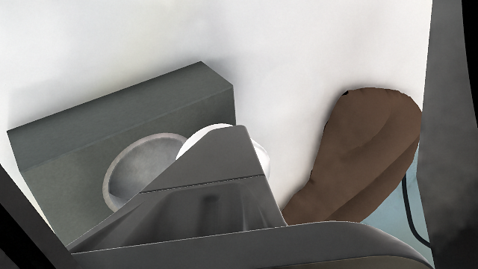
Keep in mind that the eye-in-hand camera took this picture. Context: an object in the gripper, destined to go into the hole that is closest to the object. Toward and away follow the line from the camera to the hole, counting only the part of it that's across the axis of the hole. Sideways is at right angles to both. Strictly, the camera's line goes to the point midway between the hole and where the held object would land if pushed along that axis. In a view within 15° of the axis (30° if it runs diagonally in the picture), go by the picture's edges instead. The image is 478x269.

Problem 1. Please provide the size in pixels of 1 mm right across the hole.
2.9
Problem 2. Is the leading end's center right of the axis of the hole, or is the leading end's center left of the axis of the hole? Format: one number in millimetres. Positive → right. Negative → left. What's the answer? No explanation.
19.0
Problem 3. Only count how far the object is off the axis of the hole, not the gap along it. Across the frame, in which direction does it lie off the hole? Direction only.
right
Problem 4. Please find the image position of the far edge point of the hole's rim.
[174, 199]
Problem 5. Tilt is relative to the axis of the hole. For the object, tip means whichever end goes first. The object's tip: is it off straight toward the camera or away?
Away, by 5°.
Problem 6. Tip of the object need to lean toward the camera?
Yes
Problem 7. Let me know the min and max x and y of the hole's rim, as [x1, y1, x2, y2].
[108, 137, 194, 213]
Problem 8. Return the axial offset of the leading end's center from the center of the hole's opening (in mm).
15.0
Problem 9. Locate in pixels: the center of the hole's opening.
[153, 177]
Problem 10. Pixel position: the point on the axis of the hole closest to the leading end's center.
[172, 202]
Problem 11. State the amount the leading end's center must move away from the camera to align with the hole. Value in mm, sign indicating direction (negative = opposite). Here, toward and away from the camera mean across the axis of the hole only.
4.4
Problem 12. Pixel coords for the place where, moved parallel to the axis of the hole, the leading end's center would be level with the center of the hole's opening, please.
[190, 136]
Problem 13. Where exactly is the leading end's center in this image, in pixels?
[211, 159]
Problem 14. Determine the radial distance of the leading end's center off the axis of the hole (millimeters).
19.6
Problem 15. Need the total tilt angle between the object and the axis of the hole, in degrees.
5
